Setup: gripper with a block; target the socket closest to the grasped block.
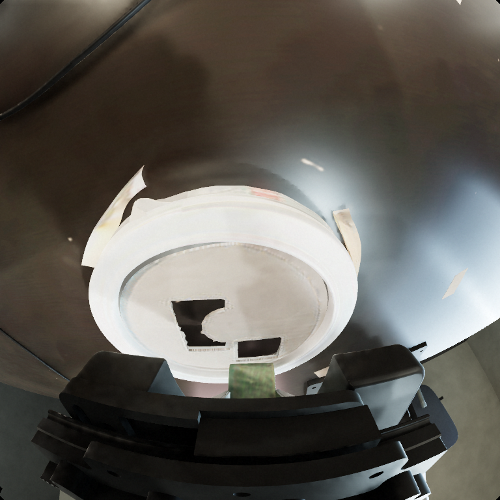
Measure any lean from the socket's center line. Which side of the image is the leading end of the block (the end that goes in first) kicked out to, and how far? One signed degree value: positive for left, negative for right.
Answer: -6°
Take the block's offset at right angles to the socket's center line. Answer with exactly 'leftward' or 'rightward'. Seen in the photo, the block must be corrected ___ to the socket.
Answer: rightward
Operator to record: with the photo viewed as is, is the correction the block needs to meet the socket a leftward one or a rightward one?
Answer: Rightward
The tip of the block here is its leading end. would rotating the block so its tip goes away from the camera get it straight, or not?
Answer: yes
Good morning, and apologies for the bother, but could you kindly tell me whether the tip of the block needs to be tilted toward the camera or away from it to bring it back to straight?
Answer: Away
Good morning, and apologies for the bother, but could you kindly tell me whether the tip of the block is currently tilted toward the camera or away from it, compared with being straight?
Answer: Toward
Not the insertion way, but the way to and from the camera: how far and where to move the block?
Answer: 12 mm farther from the camera
